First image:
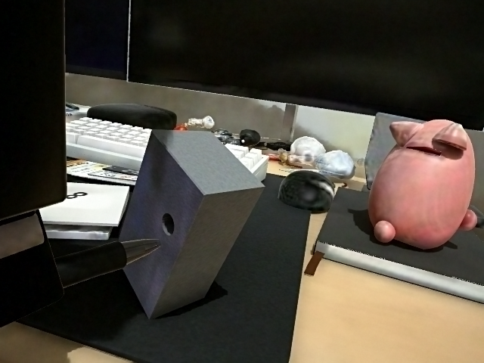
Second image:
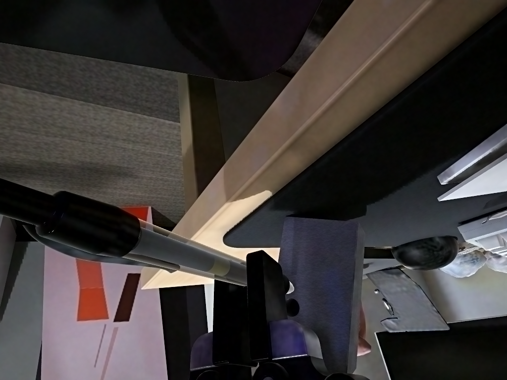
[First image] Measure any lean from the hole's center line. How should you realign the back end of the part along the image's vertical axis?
Tilt it up

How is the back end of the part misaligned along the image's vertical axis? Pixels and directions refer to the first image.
Tilted down

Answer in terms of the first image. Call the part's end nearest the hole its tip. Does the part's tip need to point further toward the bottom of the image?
Yes

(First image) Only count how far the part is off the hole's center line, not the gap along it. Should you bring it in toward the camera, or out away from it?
In toward the camera

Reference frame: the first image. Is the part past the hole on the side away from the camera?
Yes

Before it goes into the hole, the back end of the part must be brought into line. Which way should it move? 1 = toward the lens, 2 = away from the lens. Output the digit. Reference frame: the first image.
1

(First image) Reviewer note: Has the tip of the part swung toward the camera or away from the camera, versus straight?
The tip has swung 3° toward the camera.

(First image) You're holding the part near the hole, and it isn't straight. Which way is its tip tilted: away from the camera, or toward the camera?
toward

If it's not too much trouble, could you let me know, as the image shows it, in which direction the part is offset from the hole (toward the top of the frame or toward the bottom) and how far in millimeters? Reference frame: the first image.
Toward the bottom of the frame, 7.0 mm
